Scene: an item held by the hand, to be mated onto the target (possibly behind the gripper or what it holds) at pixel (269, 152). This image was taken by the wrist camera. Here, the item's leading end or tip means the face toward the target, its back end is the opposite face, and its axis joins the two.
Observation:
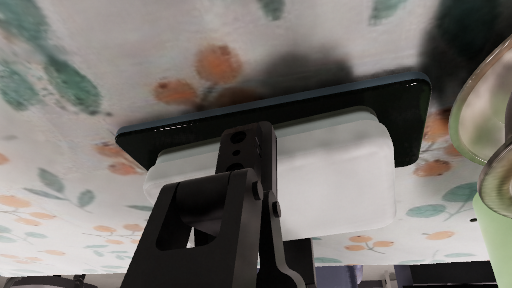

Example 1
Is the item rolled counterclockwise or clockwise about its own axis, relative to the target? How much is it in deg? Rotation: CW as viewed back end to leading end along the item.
counterclockwise, 1 deg
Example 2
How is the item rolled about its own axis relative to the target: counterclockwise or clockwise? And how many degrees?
counterclockwise, 1 deg
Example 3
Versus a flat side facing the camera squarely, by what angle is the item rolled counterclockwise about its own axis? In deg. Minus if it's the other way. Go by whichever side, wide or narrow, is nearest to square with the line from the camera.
16
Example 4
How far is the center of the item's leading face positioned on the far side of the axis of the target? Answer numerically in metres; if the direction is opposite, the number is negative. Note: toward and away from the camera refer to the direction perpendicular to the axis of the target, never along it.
-0.0108
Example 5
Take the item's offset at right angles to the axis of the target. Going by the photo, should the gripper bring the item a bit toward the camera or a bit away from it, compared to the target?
A bit away from the camera, 10.8 mm.
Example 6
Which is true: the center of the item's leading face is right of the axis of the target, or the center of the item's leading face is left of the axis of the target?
right
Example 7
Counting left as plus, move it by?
1.4 mm
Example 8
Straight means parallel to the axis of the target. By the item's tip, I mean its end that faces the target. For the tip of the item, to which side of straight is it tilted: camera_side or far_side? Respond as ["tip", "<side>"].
["tip", "far_side"]
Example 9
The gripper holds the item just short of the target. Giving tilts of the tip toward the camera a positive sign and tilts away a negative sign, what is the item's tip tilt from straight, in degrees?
-12°
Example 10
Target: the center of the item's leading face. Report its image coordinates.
[272, 171]
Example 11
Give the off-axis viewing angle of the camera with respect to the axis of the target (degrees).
57 deg
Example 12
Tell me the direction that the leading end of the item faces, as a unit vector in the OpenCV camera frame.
[0.03, -0.69, 0.72]
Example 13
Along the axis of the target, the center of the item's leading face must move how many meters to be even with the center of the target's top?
0.0181 m
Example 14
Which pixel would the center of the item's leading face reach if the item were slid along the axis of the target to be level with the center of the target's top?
[272, 141]
